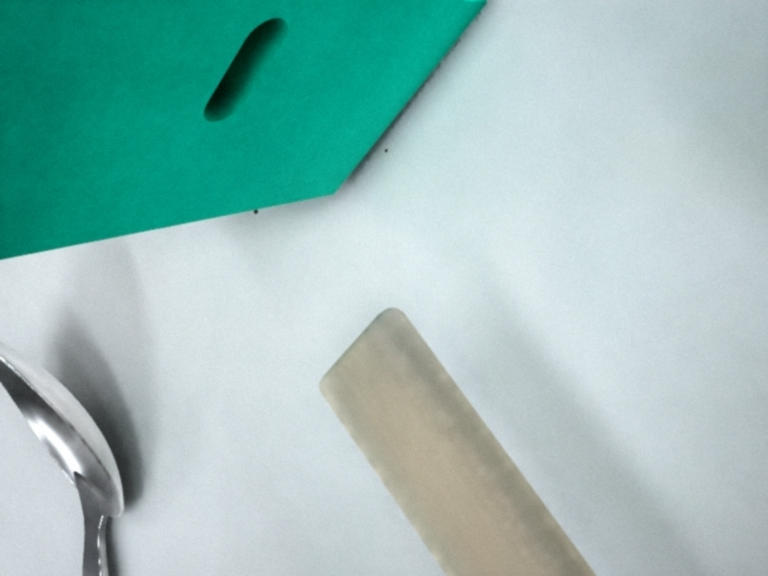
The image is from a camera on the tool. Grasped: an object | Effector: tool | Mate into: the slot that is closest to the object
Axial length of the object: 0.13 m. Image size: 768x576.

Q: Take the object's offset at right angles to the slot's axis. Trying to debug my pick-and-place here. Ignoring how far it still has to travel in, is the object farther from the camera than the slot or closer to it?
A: Farther
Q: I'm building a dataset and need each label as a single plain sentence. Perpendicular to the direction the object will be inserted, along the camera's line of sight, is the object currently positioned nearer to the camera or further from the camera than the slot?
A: It is positioned further from the camera.
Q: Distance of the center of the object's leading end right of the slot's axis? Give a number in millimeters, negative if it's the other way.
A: -7.3
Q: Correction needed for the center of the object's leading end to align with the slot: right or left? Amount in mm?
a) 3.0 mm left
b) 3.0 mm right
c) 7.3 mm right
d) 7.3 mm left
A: c
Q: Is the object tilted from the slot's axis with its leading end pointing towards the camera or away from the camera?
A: Away
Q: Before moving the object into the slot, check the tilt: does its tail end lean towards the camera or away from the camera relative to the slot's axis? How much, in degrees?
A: Towards, 4 degrees
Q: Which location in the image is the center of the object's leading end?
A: (354, 344)
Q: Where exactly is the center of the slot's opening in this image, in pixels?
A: (245, 72)
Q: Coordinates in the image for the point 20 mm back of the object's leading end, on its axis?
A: (472, 512)
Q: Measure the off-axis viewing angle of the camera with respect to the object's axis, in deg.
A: 75 degrees
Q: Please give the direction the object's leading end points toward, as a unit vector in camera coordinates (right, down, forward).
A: [-0.57, -0.77, 0.29]
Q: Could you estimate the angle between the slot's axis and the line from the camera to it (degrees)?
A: 60 degrees
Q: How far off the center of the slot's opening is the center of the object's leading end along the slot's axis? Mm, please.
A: 29.3 mm
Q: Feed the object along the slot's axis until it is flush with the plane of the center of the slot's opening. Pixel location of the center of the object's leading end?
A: (202, 130)
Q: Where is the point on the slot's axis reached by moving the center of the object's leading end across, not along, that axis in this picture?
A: (408, 293)
